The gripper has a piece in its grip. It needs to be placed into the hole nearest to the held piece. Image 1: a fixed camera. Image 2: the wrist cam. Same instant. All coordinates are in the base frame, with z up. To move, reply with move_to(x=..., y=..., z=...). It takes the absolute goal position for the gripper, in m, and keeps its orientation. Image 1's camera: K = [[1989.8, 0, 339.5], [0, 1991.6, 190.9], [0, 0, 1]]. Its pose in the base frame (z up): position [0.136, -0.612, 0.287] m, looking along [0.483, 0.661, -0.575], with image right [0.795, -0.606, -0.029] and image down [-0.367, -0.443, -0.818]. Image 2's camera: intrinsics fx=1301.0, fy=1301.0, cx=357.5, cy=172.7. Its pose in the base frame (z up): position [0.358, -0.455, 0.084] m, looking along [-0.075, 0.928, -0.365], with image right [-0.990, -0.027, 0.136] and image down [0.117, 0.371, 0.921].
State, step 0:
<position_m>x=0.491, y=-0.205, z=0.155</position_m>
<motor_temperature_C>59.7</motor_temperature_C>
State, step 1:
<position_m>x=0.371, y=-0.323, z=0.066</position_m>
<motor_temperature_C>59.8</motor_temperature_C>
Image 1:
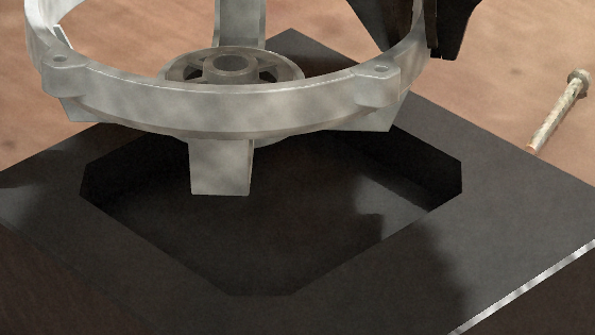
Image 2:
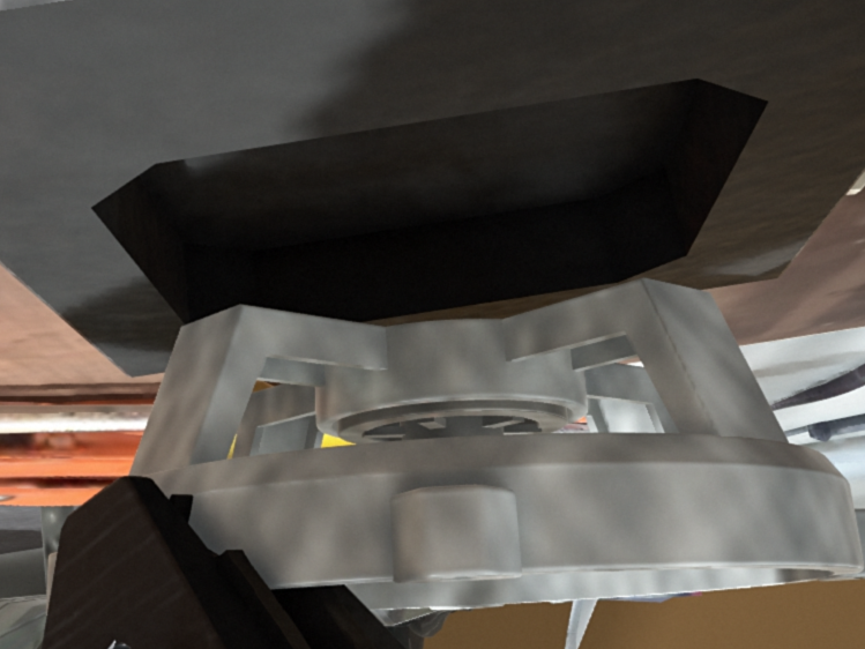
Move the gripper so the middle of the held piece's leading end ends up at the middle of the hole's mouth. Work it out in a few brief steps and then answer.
Now at x=0.371, y=-0.323, z=0.066
Move by x=0.001, y=-0.013, z=-0.011
x: 0.371 + 0.001 = 0.372
y: -0.323 - 0.013 = -0.336
z: 0.066 - 0.011 = 0.055
So: move_to(x=0.372, y=-0.336, z=0.055)
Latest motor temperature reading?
59.8 C
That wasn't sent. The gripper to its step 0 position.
move_to(x=0.491, y=-0.205, z=0.155)
